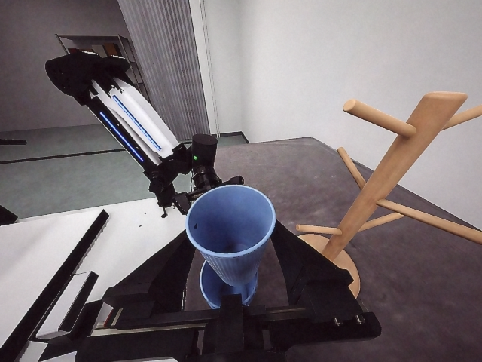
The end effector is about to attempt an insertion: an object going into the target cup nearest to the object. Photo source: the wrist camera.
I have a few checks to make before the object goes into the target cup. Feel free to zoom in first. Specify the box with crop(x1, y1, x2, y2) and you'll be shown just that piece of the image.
crop(160, 160, 330, 330)
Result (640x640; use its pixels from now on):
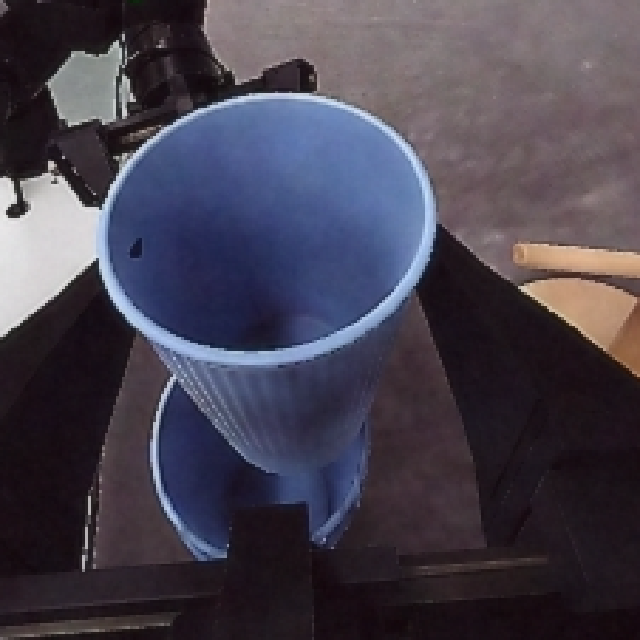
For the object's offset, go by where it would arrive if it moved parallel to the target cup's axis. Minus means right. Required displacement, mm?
13.3 mm
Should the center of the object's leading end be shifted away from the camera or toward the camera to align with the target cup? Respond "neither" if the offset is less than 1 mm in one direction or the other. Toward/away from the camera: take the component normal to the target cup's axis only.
toward
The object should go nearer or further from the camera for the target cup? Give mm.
Nearer, 3.2 mm.
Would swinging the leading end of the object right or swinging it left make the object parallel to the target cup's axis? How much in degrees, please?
1 degree left
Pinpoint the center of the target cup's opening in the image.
[261, 420]
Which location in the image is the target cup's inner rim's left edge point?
[158, 444]
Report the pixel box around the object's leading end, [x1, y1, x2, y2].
[218, 315, 368, 476]
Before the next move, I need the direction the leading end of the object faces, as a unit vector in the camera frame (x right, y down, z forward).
[0.05, 0.80, 0.60]
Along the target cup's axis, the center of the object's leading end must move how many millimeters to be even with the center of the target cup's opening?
Hard to tell from this far: about 3 to 27 mm. A closer look would help.
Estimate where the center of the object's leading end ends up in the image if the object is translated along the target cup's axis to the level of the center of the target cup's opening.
[294, 403]
